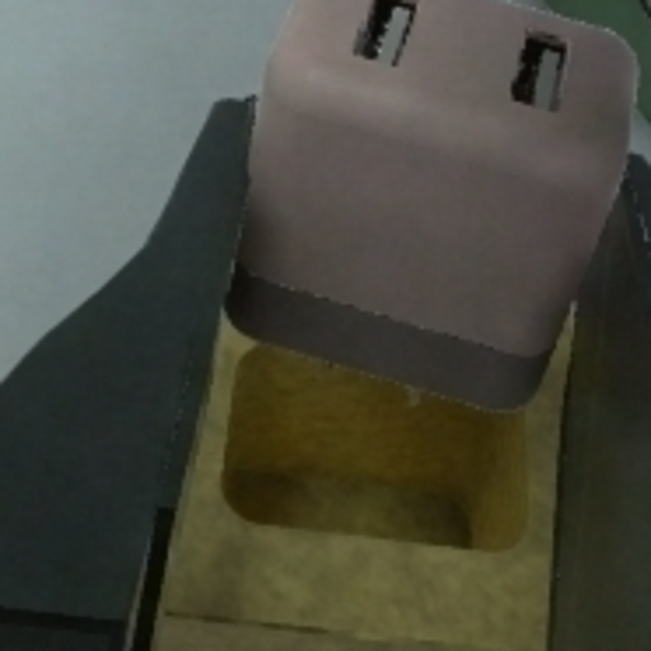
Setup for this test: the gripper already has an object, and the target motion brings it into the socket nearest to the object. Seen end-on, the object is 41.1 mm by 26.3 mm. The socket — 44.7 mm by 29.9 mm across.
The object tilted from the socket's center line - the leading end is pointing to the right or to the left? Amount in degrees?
right, 1°

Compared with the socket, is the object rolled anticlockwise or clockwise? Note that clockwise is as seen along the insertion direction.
clockwise

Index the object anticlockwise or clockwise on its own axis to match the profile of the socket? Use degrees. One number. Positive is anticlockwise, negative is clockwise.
11

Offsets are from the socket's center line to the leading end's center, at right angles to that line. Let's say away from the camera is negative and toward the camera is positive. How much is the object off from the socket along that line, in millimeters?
+4.1 mm

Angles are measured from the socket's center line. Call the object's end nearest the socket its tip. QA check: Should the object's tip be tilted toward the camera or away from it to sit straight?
The tip should be tilted 3° away from the camera.

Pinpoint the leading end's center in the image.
(369, 380)

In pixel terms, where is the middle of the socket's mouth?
(378, 443)

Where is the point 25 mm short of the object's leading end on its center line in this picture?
(403, 259)

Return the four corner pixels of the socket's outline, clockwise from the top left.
(238, 338), (522, 376), (530, 557), (216, 519)

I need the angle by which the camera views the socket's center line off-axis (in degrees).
33°

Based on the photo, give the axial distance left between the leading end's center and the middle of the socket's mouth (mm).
19.8 mm

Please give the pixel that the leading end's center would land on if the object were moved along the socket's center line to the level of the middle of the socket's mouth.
(345, 457)

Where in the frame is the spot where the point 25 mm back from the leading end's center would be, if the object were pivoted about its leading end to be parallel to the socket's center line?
(405, 268)
